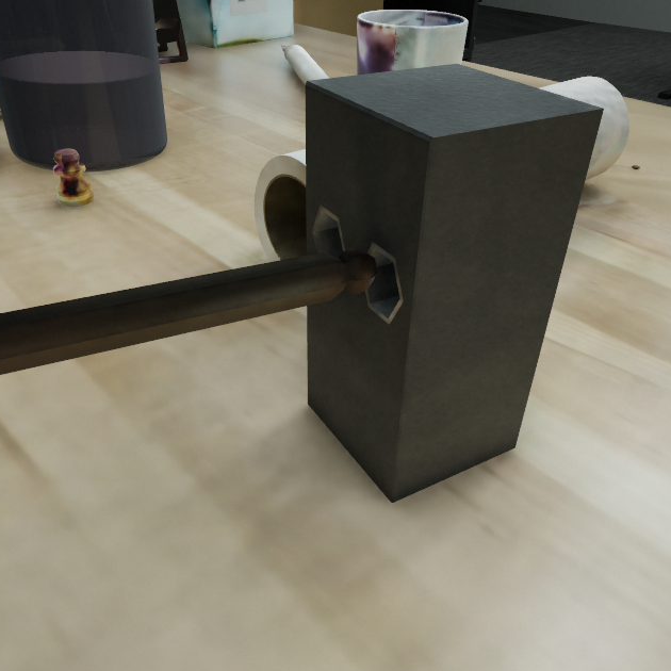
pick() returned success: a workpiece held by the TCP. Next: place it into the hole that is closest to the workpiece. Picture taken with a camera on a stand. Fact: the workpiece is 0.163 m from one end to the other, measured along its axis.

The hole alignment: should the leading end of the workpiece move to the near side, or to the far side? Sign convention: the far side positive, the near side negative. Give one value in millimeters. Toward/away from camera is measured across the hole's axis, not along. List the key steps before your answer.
Leading end at (370, 267), hole at (381, 283)
Gap along the axis ≈ 2.0 mm
Pushed straight in, it lands at (377, 265)
Its miss has a component of 1.5 px to the near side
Scale that way ≈ 2.33 px/mm
Offset = 1.5 / 2.33 = 0.6 mm
Answer: 0.6

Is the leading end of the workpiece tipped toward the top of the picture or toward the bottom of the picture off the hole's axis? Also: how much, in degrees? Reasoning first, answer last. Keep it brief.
Leading end at (370, 267)
50 mm back along its center line: (143, 314)
If it were straight, that would be at (144, 327)
The difference has a component of 12.7 px toward the top of the picture
At about 5.5 px/mm, that's 12.7 / 5.5 = 2.3 mm
Its rear end leans asin(2.3 / 50) = 3° that way, so its leading end points toward the bottom of the picture
Answer: 3° down

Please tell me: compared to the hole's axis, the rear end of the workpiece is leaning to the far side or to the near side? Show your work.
If it were straight, the workpiece would be seen about 60° from end-on
It's seen about 57° from end-on
Its rear end leans 60 - 57 = 3° to the near side, so its leading end points to the far side
Answer: Near side

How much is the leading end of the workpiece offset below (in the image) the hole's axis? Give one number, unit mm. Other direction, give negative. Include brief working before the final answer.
Leading end at (370, 267), hole at (381, 283)
Gap along the axis ≈ 2.0 mm
Pushed straight in, it lands at (377, 265)
Its miss has a component of 18.4 px toward the top of the picture
Scale that way ≈ 4.58 px/mm
Offset = 18.4 / 4.58 = 4.0 mm
Answer: -4.0

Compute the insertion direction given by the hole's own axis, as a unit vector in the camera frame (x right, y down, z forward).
[0.87, -0.29, 0.41]

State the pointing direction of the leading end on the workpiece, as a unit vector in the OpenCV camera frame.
[0.86, -0.25, 0.46]

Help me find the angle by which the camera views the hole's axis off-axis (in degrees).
59
